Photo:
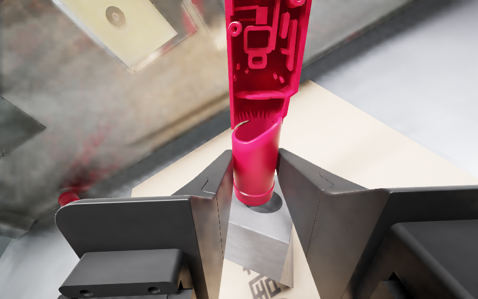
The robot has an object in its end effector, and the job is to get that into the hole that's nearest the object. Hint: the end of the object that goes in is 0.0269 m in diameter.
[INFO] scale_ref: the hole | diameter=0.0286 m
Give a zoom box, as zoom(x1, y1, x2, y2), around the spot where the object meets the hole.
zoom(140, 40, 370, 270)
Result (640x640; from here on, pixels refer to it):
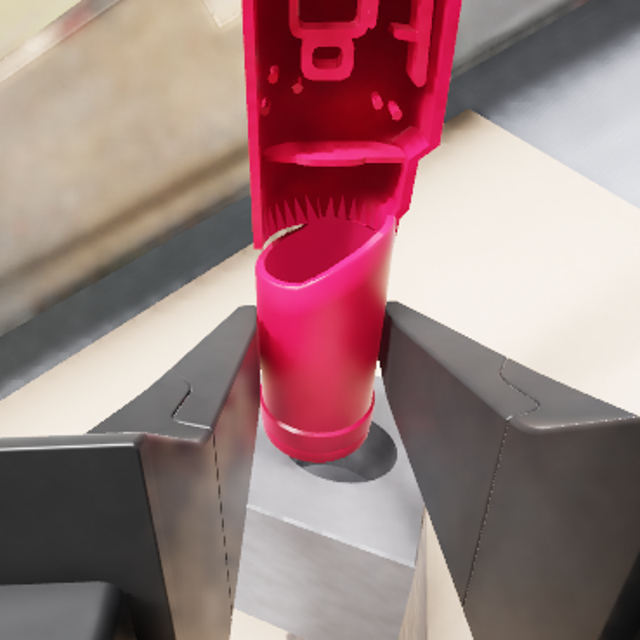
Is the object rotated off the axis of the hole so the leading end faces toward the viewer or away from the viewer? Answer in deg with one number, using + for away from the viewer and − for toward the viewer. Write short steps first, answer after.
If it were straight, the object would be seen about 56° from end-on
It's seen about 42° from end-on
Its back end leans 56 - 42 = 14° toward the viewer, so its leading end points away from the viewer
Answer: 14
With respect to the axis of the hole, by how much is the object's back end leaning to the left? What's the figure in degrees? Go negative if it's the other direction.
3
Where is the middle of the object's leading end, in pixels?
(315, 419)
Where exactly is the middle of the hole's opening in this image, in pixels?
(339, 442)
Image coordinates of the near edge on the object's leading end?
(309, 463)
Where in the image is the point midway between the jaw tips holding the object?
(310, 326)
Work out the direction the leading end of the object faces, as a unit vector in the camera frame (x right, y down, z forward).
[0.02, 0.81, 0.59]
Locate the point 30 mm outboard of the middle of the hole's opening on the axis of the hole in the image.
(355, 334)
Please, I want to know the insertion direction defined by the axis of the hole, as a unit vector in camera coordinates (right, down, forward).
[-0.08, 0.92, 0.38]
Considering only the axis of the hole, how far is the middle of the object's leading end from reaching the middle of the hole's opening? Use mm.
6.1 mm
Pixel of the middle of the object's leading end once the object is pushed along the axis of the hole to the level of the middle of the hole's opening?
(313, 440)
